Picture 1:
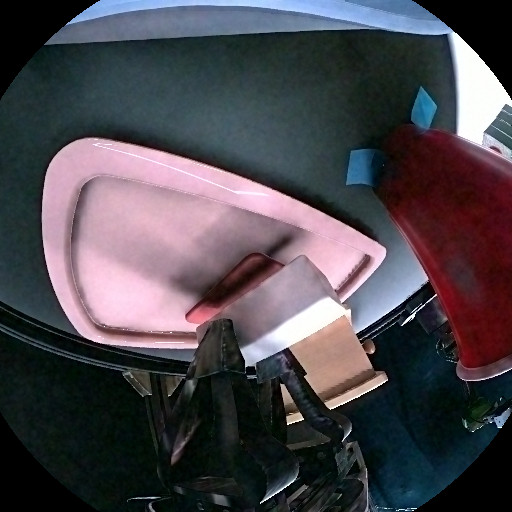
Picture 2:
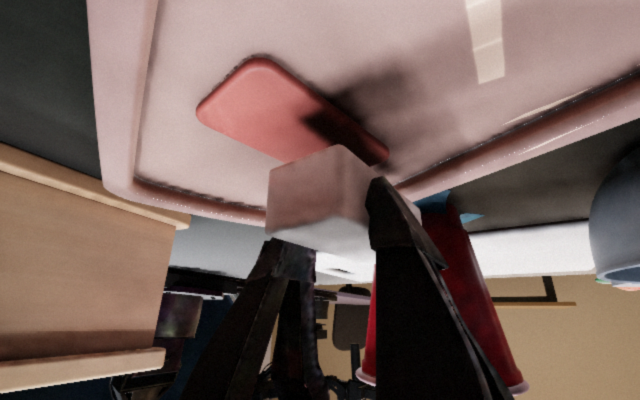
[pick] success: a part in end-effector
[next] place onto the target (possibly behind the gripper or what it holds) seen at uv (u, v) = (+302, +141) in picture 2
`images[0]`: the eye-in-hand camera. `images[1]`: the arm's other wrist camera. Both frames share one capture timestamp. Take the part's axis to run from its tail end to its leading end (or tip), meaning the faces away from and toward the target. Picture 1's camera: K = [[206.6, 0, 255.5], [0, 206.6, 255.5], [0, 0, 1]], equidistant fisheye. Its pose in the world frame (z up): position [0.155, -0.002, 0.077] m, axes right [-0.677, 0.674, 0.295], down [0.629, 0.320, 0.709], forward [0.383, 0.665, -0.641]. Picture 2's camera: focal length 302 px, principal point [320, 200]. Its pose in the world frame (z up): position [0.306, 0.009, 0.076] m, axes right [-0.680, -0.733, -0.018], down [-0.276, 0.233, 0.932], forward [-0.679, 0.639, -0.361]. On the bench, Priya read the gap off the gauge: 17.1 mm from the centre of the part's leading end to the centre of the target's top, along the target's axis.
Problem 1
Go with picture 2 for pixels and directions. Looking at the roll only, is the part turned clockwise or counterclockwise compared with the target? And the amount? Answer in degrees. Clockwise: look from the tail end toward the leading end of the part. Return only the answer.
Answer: 7° clockwise
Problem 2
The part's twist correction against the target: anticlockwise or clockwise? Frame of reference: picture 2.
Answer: The twist correction is anticlockwise.
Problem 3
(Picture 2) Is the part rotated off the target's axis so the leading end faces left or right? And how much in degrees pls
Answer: 1° left
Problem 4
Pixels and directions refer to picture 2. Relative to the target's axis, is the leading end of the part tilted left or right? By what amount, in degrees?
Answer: 1° left
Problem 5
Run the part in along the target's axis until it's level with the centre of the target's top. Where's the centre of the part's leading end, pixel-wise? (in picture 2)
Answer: [354, 153]
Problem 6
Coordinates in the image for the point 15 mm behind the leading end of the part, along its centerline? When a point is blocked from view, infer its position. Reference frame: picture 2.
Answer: [356, 223]
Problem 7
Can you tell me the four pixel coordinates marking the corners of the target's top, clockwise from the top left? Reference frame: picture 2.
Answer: [186, 119], [256, 56], [396, 159], [326, 184]
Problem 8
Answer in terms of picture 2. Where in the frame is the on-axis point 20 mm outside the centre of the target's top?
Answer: [300, 185]
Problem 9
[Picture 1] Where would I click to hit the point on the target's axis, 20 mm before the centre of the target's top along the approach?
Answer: [246, 327]
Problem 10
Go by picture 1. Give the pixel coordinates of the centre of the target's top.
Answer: [238, 300]
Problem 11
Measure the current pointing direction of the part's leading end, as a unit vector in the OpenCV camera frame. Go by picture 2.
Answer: [0.00, -0.93, 0.37]
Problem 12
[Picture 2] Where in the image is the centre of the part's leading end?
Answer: [355, 189]
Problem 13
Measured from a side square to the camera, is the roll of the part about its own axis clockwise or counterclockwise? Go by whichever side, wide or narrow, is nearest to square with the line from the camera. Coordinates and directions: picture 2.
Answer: Counterclockwise
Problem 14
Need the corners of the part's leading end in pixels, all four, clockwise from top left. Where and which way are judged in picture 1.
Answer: [194, 325], [300, 250], [324, 274], [230, 334]
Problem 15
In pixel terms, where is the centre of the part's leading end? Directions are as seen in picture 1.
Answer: [258, 302]
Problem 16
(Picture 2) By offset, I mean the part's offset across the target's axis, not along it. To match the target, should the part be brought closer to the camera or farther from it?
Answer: Closer
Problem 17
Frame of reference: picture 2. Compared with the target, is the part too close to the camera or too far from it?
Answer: Too far
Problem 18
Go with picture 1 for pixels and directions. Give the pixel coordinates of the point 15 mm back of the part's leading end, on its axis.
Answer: [267, 327]
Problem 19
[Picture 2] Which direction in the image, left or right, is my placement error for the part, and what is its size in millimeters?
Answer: Right, 22.1 mm
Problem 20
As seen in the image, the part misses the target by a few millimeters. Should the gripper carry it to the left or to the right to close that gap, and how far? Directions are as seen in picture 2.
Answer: To the left, 22.1 mm
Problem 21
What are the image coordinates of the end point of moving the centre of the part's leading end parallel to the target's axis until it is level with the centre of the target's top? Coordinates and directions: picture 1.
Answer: [249, 277]
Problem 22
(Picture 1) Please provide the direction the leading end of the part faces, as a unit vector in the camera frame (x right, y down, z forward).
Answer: [-0.28, -0.70, 0.66]
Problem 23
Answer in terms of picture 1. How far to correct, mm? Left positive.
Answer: 11.1 mm
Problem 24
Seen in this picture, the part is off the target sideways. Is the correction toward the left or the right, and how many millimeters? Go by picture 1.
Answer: Toward the left, 11.1 mm
